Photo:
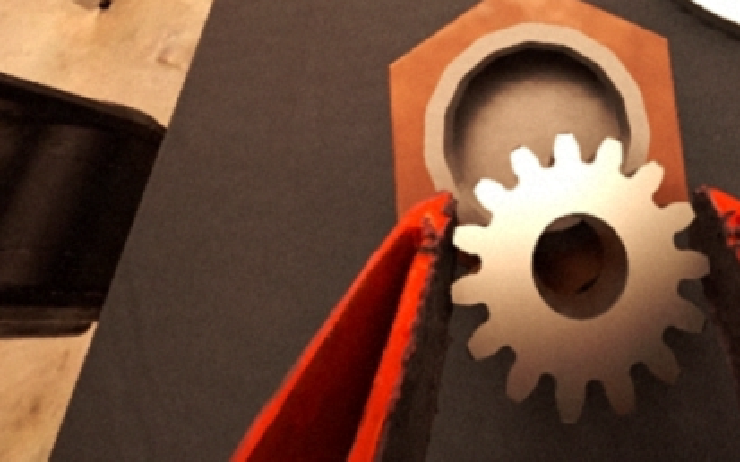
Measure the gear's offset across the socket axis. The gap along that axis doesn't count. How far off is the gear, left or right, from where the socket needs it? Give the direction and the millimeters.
6.5 mm right
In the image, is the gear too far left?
No
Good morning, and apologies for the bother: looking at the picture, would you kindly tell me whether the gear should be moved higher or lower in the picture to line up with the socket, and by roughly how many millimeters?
Higher, by 24.1 mm
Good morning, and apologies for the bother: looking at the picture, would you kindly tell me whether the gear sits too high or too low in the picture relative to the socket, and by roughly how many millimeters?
Too low, by 24.1 mm
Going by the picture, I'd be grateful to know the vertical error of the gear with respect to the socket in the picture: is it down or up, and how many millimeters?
Down, 24.1 mm
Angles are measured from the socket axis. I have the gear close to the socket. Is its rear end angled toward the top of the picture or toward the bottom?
Top
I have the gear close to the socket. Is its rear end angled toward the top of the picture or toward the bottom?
Top
